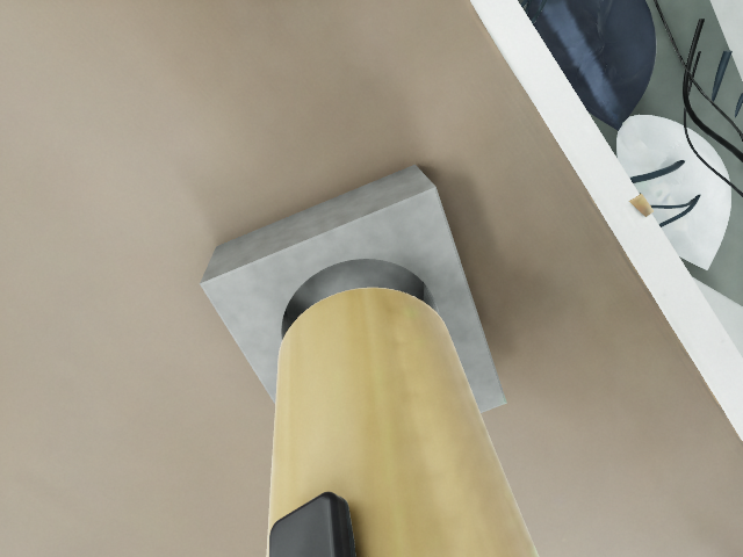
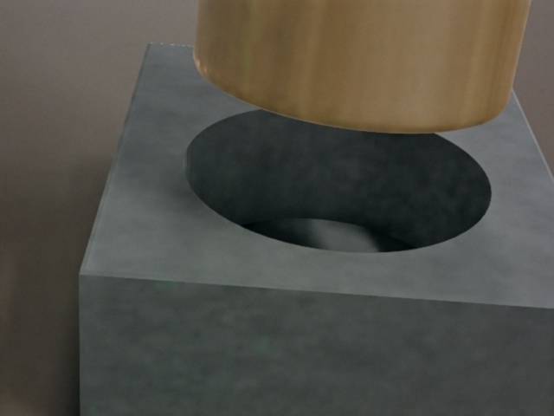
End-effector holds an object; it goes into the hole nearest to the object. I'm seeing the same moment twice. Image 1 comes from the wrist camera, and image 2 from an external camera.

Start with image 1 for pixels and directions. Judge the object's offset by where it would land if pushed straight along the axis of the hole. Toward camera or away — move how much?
4 mm away from the camera.
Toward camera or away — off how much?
4 mm toward the camera.
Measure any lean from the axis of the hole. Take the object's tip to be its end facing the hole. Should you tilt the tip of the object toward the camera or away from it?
away
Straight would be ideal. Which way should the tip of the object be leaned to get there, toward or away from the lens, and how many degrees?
Away from the lens, 6.6°
